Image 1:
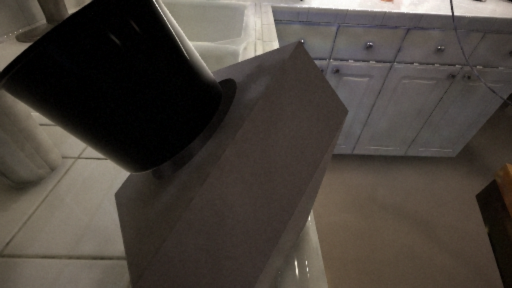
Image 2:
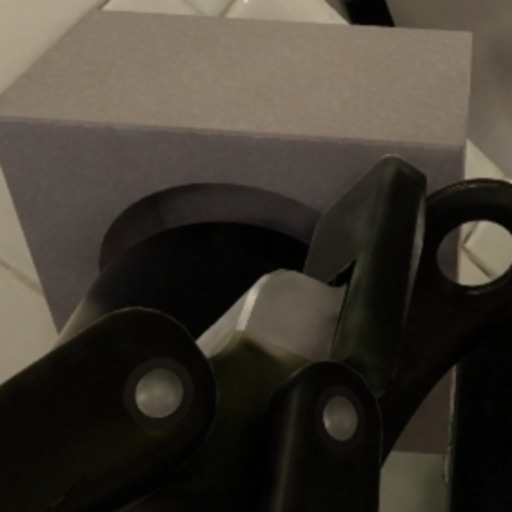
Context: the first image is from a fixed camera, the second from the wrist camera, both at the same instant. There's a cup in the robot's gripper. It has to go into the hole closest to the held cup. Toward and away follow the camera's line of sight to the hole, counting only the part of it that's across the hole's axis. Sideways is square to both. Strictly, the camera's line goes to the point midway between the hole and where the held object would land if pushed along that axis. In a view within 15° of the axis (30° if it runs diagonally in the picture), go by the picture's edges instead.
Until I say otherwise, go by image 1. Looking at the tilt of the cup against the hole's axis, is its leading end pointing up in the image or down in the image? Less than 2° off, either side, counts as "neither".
Down
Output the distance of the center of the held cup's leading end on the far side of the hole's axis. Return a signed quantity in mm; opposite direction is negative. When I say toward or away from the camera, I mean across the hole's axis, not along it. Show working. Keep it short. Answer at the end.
Image 1: leading end at [175, 126], hole at [191, 125]
Image 2: leading end at [229, 329], hole at [241, 292]
Let g be the gap along the axis, d the offset away from image 1's camera, and s the offset downward in image 1
s ≈ 6.5 mm
In image 1 it looks 6.6 mm out along the axis: 0.96 g + 0.28 d - 0.01 s = 6.6
In image 2 it looks 0.7 mm across the axis (right is positive): -0.98 d + 0.22 s = 0.7
Solving: g = 6.7 mm, d = 0.7 mm
=> 0.7
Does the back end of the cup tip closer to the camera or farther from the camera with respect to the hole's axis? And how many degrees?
Closer, 5°
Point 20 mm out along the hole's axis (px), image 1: [163, 103]
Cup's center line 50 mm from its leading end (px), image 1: [100, 51]
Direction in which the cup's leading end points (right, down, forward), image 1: [0.50, 0.65, 0.57]
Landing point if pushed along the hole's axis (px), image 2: [238, 308]
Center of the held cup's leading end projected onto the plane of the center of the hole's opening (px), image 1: [184, 133]
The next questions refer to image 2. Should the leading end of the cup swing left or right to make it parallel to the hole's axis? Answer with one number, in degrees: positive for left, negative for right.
-3
